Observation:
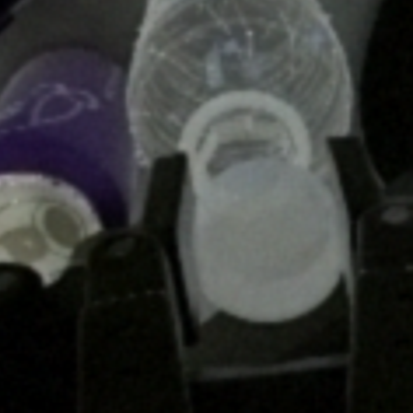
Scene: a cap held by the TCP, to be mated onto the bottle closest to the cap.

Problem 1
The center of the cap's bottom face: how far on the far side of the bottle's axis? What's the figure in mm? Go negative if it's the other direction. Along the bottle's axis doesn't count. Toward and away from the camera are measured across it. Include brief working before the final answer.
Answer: Leading end at [266, 226], bottle at [248, 176]
Gap along the axis ≈ 30.4 mm
Pushed straight on, it lands at [257, 161]
Its miss has a component of 13.5 px nearer to the camera
Scale that way ≈ 3.96 px/mm
Offset = 13.5 / 3.96 = 3.4 mm
So: -3.4
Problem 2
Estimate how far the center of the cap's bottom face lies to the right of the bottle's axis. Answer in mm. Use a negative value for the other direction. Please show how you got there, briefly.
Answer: Leading end at [266, 226], bottle at [248, 176]
Gap along the axis ≈ 30.4 mm
Pushed straight on, it lands at [257, 161]
Its miss has a component of 11.0 px to the right
Scale that way ≈ 4.39 px/mm
Offset = 11.0 / 4.39 = 2.5 mm
So: 2.5
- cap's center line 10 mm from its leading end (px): [267, 250]
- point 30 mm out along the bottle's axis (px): [255, 241]
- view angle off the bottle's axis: 26°
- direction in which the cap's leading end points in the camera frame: [-0.06, -0.46, 0.89]
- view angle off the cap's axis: 27°
